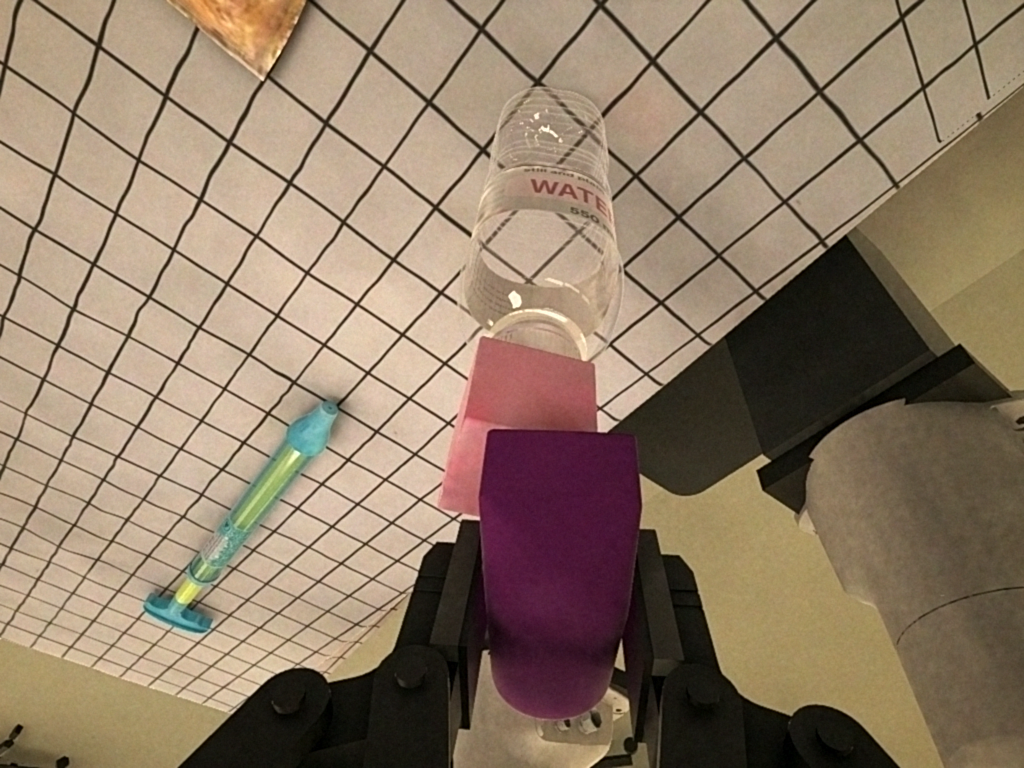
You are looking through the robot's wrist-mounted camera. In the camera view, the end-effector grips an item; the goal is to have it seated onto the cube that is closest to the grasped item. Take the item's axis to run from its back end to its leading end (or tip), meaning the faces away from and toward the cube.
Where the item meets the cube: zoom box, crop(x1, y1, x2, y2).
crop(330, 318, 780, 768)
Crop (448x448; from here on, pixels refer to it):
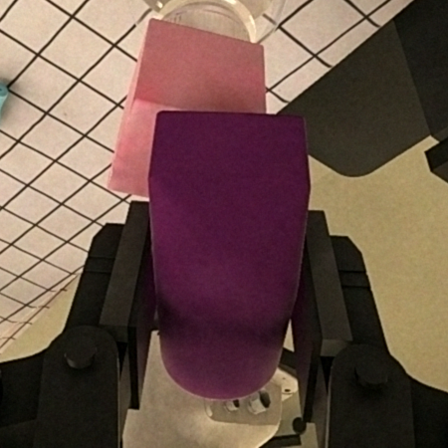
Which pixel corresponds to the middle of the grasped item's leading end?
(225, 196)
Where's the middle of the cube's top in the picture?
(182, 163)
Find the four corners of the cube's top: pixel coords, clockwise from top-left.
(131, 99), (269, 131), (225, 217), (104, 191)
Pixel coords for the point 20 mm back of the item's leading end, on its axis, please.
(222, 273)
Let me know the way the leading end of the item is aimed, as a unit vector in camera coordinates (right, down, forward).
[0.08, -0.70, 0.71]
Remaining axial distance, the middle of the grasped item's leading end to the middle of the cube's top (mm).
10 mm
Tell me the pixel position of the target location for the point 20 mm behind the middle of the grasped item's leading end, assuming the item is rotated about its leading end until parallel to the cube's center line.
(223, 270)
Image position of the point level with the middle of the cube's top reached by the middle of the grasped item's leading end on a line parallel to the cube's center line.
(225, 166)
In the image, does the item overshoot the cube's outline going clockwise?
No.
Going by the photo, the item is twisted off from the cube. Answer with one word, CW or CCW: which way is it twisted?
CCW
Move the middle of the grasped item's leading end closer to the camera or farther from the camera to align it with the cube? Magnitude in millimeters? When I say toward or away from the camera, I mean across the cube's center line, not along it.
0 mm
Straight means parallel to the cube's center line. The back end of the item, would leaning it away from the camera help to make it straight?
No
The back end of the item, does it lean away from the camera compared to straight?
Yes
